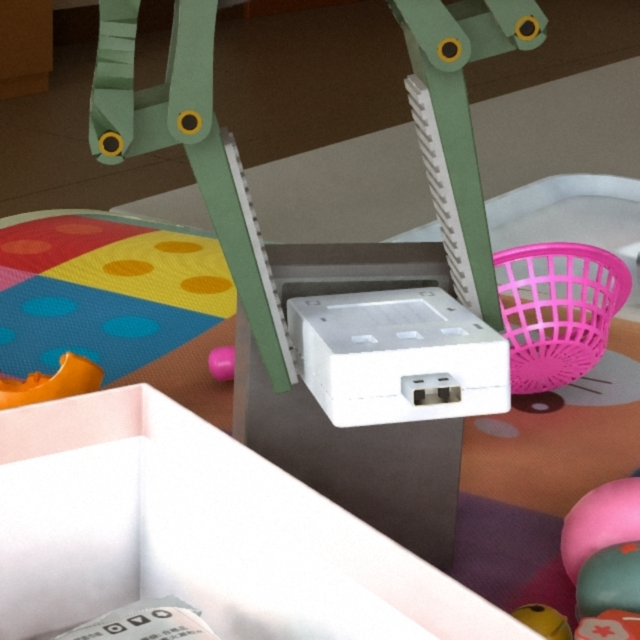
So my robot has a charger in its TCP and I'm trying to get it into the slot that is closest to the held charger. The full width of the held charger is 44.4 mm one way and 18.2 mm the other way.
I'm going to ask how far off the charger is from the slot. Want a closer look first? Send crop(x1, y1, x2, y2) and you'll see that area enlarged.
crop(190, 180, 530, 520)
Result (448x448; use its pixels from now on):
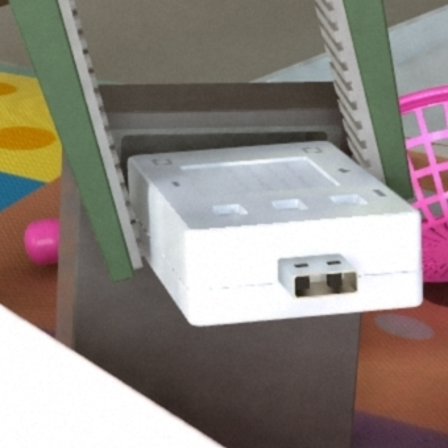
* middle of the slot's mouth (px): (223, 175)
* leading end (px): (229, 188)
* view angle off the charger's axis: 16°
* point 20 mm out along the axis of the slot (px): (245, 206)
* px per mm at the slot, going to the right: 4.5
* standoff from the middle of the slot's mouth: 3.9 mm
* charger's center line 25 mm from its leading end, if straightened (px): (258, 228)
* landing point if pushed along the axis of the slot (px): (225, 182)

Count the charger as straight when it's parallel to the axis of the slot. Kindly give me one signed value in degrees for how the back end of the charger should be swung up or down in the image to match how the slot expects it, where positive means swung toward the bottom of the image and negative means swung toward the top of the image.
+7°

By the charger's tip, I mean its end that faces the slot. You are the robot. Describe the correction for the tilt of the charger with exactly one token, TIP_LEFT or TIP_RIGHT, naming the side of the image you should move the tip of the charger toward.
TIP_LEFT

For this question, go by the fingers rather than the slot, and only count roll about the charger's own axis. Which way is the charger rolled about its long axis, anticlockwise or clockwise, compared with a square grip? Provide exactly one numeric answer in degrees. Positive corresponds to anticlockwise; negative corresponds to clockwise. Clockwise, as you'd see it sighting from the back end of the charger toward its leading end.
-13

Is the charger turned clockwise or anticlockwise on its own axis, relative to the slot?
anticlockwise

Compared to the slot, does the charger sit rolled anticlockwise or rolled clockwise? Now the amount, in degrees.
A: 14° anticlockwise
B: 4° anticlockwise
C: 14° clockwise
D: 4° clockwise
B

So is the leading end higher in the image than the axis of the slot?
no
